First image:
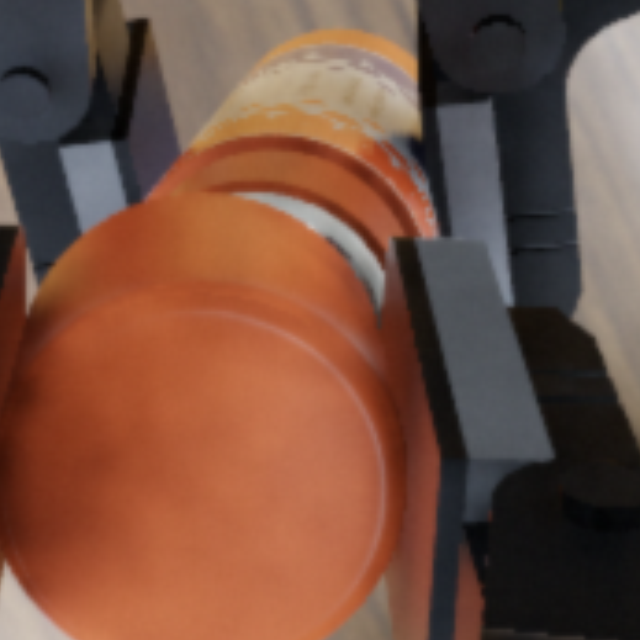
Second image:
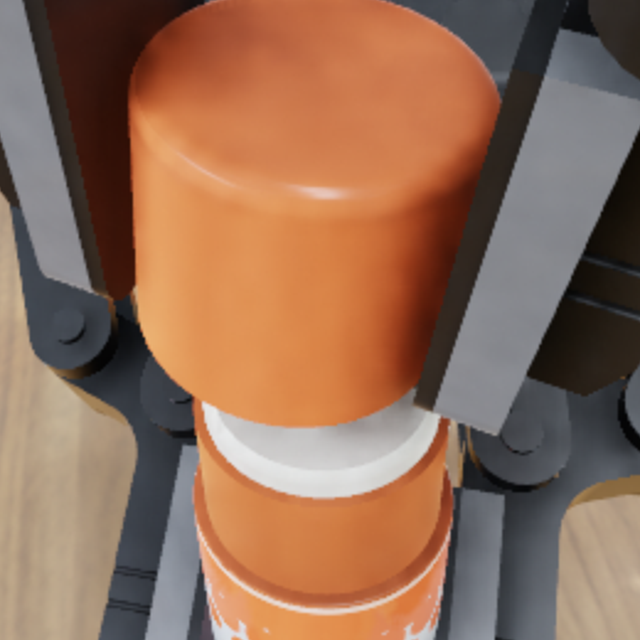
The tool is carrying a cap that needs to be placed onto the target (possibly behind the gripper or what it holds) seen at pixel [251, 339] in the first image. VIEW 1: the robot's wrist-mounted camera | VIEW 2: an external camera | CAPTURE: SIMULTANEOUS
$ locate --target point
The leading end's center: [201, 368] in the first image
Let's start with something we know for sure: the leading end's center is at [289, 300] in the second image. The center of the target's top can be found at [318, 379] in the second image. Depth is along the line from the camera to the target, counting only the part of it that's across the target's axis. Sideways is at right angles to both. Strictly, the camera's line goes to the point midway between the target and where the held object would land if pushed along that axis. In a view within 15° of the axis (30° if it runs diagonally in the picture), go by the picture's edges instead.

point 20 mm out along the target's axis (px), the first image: [217, 412]
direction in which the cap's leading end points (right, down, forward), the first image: [-0.03, -0.19, 0.98]
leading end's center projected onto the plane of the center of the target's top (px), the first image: [218, 336]
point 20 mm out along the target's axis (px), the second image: [314, 213]
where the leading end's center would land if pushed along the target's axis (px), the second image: [292, 372]
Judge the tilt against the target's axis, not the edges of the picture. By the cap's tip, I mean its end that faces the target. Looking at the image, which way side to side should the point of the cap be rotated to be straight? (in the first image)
Right
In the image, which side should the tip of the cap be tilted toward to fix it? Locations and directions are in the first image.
Right
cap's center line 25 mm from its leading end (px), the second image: [316, 69]
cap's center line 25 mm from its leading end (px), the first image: [199, 494]
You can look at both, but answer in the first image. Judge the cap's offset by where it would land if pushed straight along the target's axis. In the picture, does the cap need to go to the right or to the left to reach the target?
It needs to go to the right.
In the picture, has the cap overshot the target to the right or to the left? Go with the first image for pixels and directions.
It has overshot to the left.
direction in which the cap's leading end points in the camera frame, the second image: [-0.03, 0.73, 0.68]
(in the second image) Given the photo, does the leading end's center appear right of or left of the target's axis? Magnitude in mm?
left, 2.5 mm
